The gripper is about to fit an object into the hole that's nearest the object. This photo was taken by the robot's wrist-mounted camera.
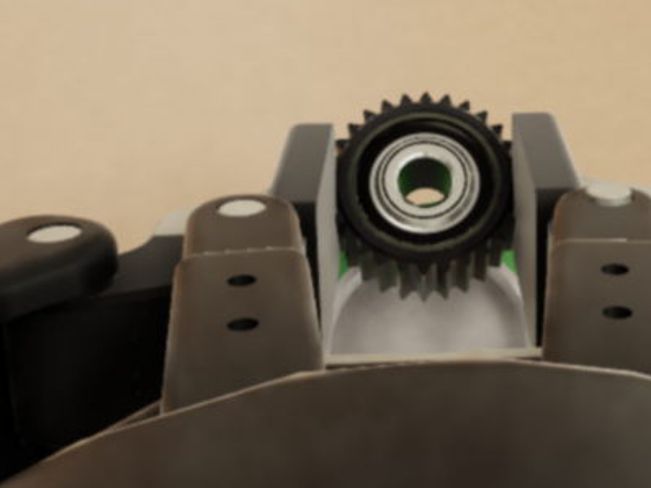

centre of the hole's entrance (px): (429, 342)
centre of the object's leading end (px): (425, 212)
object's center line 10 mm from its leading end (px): (424, 185)
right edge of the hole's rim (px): (531, 343)
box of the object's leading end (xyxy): [330, 128, 519, 303]
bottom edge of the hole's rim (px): (426, 447)
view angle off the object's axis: 23°
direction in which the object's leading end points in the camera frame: [-0.06, 0.46, 0.89]

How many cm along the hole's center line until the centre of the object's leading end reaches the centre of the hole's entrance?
Can't tell exactly when looking along the axis: roughly 0.50 to 2.60 cm. A side view would help.
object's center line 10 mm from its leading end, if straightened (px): (426, 192)
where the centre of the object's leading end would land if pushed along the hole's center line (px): (424, 230)

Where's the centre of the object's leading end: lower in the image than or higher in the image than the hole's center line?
higher

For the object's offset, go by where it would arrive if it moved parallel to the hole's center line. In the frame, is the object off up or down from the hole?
up

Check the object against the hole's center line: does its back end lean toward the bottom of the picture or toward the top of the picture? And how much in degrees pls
up, 7°

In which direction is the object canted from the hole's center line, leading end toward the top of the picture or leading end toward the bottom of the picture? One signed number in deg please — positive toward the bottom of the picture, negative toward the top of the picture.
7
